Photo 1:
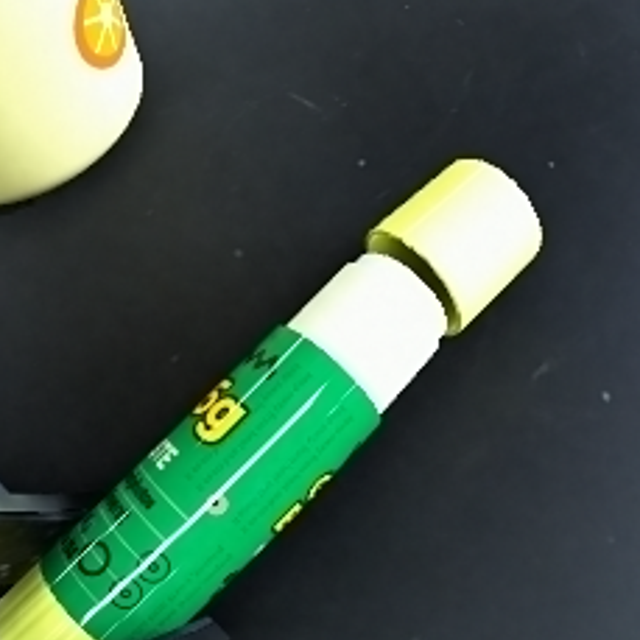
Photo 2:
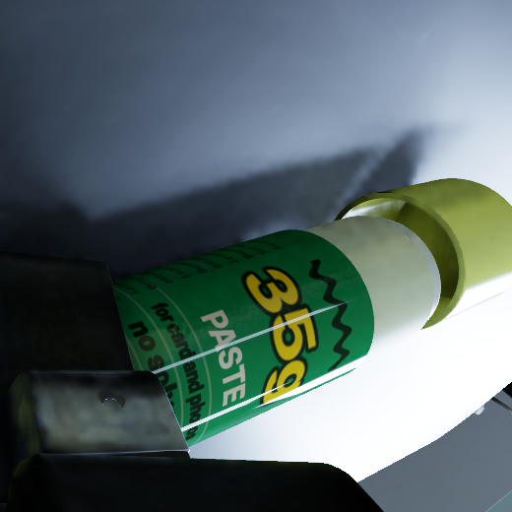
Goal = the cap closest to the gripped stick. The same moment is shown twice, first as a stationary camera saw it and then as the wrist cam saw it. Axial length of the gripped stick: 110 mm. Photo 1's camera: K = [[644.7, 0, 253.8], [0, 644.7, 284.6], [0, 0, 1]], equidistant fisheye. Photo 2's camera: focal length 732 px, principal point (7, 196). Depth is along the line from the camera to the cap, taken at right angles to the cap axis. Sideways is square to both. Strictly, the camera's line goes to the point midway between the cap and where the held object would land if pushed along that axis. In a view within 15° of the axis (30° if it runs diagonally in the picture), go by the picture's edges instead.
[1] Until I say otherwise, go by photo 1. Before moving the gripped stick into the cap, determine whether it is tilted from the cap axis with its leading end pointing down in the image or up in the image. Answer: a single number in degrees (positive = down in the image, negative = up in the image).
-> -6
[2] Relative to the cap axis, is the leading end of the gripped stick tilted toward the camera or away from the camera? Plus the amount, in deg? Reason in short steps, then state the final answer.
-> If it were straight, the gripped stick would be seen about 68° from end-on
It's seen about 67° from end-on
Its rear end leans 68 - 67 = 1° toward the camera, so its leading end points away from the camera
Final answer: Away, 1°
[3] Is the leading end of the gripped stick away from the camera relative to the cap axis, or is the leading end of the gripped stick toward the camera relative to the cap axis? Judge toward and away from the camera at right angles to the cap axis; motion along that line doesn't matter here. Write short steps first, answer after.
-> Photo 1: leading end at (403, 293), cap at (411, 284)
Photo 2: leading end at (383, 273), cap at (389, 262)
Let g be the gap along the axis, d the offset away from photo 1's camera, and s the offset downward in photo 1
s ≈ 0.3 mm
In photo 1 it looks 2.6 mm out along the axis: 0.92 g + 0.39 d = 2.6
In photo 2 it looks 1.9 mm across the axis (down is positive): -1.0 d + 0.08 s = 1.9
Solving: g = 3.6 mm, d = -1.9 mm
Final answer: Toward
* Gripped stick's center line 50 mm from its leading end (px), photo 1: (244, 462)
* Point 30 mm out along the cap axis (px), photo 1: (312, 371)
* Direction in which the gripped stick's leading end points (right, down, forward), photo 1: [0.69, -0.68, 0.24]
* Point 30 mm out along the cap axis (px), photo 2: (305, 289)
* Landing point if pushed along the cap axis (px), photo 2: (392, 270)
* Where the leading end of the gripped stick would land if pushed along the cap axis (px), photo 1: (414, 283)
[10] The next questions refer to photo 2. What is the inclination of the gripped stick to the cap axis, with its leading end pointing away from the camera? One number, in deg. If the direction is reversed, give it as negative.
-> -6
